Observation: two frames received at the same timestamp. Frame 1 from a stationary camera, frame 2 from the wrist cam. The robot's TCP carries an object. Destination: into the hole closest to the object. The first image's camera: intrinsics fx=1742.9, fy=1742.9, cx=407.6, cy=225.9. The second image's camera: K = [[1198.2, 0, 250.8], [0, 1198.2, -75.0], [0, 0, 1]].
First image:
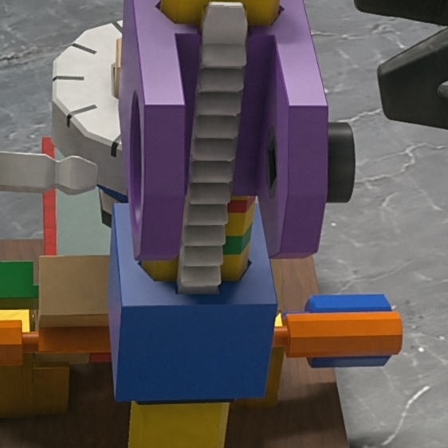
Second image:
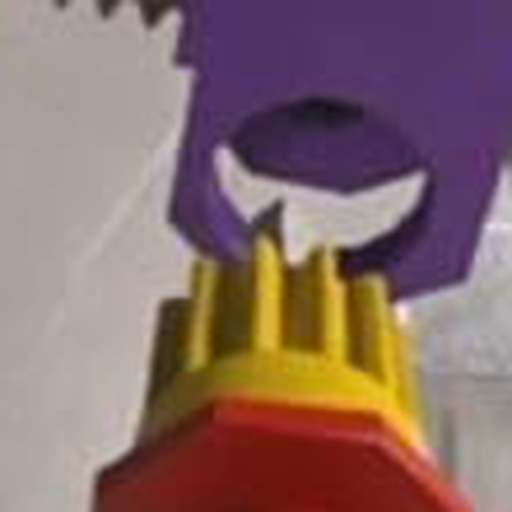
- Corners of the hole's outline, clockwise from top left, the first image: (273, 138), (276, 174), (270, 185), (268, 150)
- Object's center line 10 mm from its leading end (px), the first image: (46, 174)
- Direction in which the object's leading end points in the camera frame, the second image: [0.03, -0.36, 0.93]

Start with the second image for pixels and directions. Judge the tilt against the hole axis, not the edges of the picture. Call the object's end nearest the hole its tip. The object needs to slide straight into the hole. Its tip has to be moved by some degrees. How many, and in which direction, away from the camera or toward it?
2 degrees, toward the camera.

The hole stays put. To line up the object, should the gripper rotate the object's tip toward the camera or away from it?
Rotate the tip 2° toward the camera.
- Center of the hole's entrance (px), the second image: (325, 85)

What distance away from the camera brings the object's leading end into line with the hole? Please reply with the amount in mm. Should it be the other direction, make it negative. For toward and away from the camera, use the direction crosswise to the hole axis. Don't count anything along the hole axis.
1.8

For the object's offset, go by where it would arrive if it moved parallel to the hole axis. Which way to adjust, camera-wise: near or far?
Far.
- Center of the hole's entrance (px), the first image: (272, 162)
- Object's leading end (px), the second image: (280, 216)
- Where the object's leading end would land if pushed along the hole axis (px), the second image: (295, 72)
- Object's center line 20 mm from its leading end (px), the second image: (279, 324)

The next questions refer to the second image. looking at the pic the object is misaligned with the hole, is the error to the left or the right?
to the left

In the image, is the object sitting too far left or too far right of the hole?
Left
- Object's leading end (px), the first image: (96, 177)

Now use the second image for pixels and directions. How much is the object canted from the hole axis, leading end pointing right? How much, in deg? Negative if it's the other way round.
-3
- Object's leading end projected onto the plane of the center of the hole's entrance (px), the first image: (269, 176)
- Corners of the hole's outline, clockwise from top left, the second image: (289, 85), (324, 53), (361, 85), (326, 116)
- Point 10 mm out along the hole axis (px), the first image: (224, 162)
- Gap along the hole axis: 35.7 mm
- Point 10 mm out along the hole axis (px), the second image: (323, 120)

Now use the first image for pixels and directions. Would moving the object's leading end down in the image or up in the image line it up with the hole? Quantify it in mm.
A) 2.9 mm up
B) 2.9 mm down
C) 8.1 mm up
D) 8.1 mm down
A

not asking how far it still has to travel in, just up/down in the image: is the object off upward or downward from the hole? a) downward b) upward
a

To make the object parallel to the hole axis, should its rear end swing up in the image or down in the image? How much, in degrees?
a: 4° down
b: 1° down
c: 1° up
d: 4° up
a
